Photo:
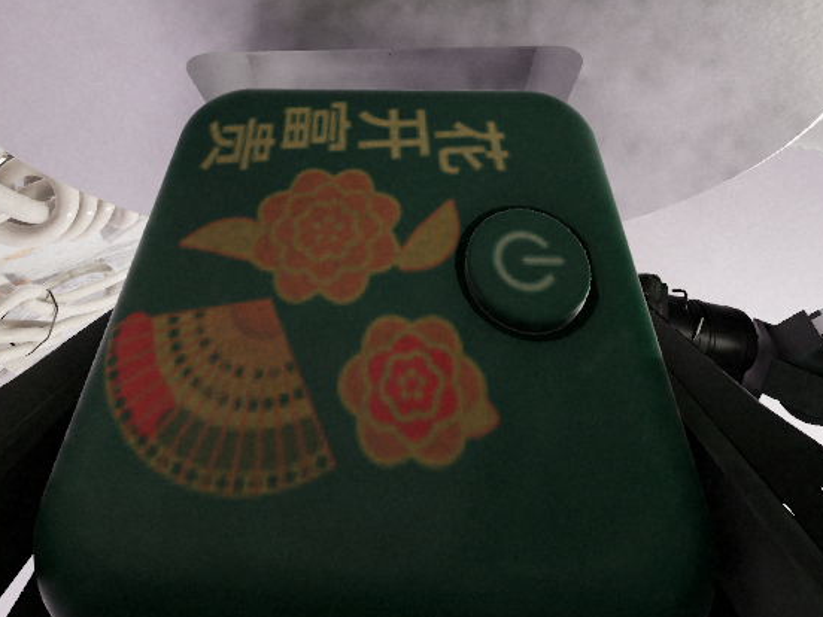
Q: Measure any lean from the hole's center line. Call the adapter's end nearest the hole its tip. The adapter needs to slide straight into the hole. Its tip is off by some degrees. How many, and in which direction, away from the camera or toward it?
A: 12.7 degrees, away from the camera.

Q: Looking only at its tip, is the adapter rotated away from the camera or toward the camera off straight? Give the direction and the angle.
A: Away from the camera, 12.7°

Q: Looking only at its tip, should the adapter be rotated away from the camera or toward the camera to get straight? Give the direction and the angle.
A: Toward the camera, 12.7°

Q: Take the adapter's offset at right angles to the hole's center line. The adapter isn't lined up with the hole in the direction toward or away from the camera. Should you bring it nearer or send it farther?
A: Nearer

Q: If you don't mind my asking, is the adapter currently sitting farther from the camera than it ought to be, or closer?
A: farther

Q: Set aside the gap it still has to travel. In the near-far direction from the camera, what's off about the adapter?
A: It's too far from the camera.
